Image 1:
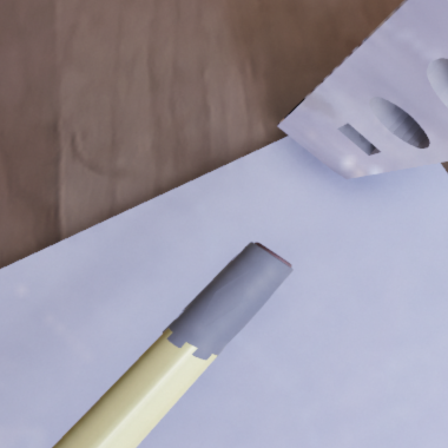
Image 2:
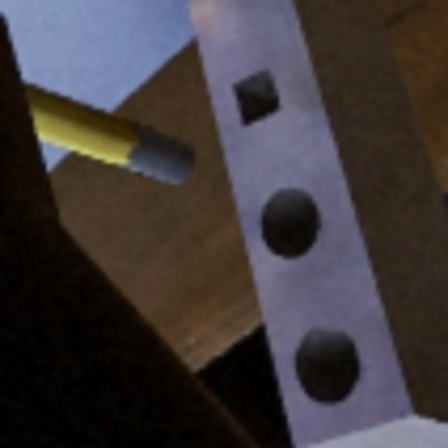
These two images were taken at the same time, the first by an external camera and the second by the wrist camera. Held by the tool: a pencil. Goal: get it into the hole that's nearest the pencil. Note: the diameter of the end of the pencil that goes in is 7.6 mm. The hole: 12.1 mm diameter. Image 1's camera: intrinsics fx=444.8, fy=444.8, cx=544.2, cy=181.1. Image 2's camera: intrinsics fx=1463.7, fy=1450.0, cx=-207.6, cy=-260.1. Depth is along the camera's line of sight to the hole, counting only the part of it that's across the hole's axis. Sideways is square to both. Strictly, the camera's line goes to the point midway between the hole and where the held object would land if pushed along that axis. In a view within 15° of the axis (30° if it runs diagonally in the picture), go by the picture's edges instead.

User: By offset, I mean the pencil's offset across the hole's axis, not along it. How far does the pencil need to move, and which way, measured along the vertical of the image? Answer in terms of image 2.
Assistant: 3.5 mm toward the bottom
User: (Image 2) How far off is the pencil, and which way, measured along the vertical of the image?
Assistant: 3.5 mm toward the top
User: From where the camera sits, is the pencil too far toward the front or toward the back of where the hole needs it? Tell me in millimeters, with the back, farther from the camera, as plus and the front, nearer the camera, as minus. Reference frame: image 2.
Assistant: +2.2 mm
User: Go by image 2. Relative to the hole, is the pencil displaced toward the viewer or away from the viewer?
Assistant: Away from the viewer
